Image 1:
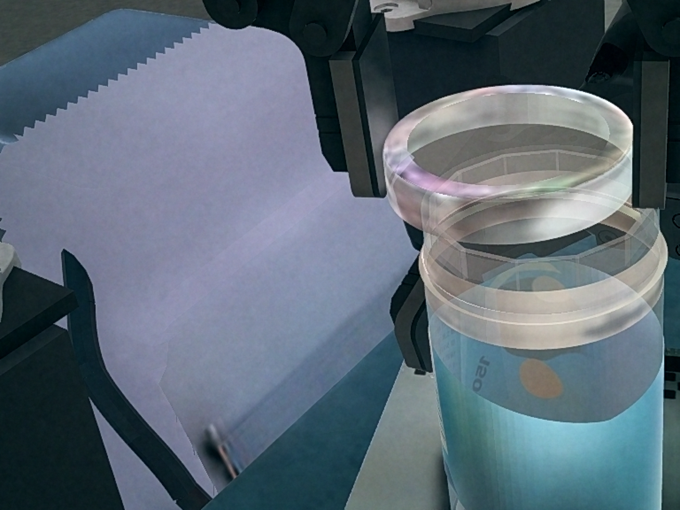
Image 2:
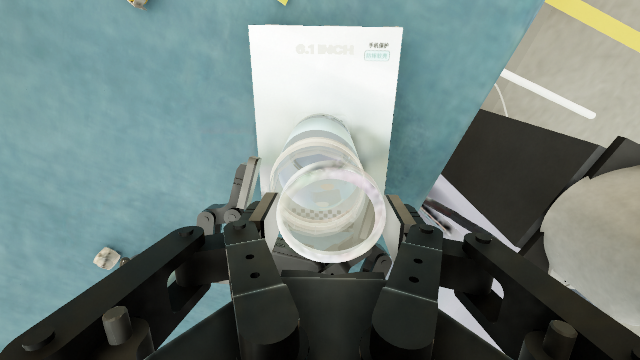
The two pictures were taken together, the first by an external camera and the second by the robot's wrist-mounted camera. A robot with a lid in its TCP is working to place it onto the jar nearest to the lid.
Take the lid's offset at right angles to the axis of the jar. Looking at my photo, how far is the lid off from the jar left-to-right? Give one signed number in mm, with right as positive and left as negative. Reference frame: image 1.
-6 mm

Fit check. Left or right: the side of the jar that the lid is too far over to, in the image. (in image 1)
Left

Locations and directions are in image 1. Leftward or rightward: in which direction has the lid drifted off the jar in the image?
Leftward

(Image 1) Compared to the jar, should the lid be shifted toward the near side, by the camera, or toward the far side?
Toward the near side, 9 mm.

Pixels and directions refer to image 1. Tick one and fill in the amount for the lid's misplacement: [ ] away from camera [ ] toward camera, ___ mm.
Away from camera, 9 mm

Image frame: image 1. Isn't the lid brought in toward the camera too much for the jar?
No
